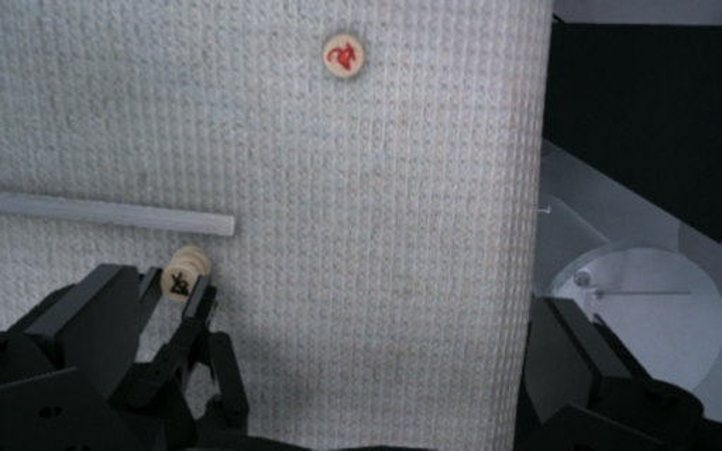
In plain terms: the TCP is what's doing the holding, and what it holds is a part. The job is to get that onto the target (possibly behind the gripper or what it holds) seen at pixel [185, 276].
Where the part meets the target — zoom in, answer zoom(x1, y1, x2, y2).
zoom(110, 180, 260, 330)
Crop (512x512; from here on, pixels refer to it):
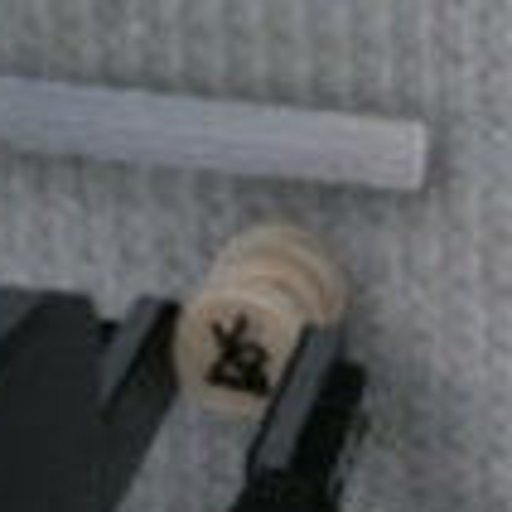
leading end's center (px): (254, 335)
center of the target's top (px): (257, 329)
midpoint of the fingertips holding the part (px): (233, 373)
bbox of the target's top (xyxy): [193, 269, 321, 387]
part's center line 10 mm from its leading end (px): (237, 355)
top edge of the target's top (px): (252, 269)
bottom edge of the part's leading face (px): (259, 397)
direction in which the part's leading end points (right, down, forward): [0.06, -0.27, 0.96]
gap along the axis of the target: 2.3 mm
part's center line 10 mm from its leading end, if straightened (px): (241, 356)
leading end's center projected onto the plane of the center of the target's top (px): (257, 331)
